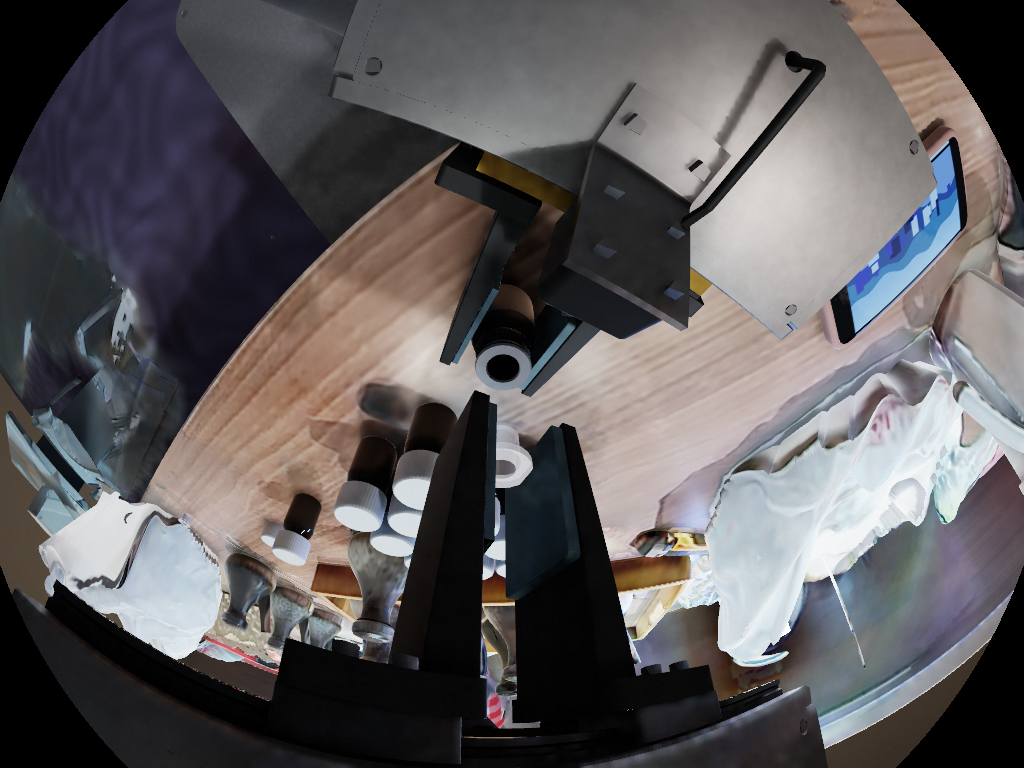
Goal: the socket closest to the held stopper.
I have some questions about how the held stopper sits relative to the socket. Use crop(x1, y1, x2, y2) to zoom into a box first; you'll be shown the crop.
crop(400, 320, 560, 480)
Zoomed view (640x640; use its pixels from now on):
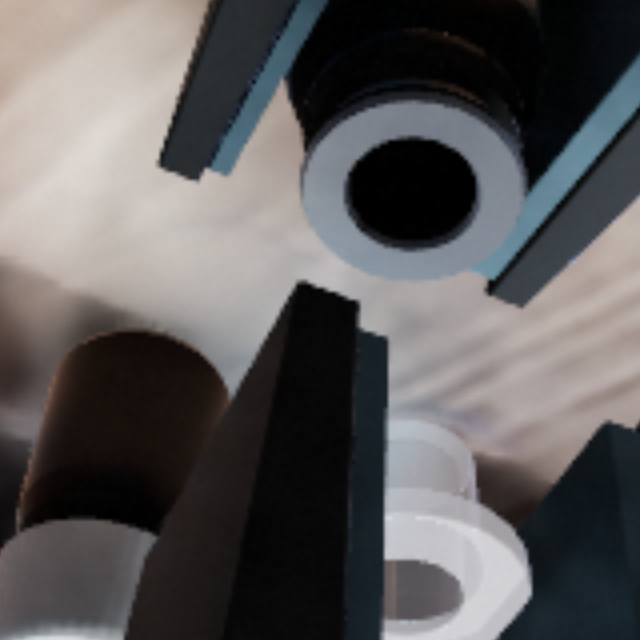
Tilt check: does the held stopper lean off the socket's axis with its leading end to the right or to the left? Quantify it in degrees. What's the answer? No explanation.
0 degrees
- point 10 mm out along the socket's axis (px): (411, 268)
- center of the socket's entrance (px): (412, 195)
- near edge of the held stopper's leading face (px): (406, 417)
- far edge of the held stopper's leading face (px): (404, 514)
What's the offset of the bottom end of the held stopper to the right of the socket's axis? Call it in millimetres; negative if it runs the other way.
-0.2
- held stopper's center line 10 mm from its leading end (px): (404, 571)
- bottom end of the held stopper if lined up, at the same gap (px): (409, 407)
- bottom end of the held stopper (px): (405, 467)
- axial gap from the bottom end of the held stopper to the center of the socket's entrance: 25.8 mm
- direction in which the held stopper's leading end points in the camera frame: [-0.01, -0.61, 0.79]
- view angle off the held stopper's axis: 46 degrees
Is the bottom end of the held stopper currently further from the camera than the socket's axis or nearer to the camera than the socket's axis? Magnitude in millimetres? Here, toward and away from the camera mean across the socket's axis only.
6.0 mm further
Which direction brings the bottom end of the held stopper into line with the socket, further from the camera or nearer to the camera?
nearer
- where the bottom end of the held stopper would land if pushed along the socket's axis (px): (409, 252)
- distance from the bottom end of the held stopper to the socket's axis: 6.0 mm
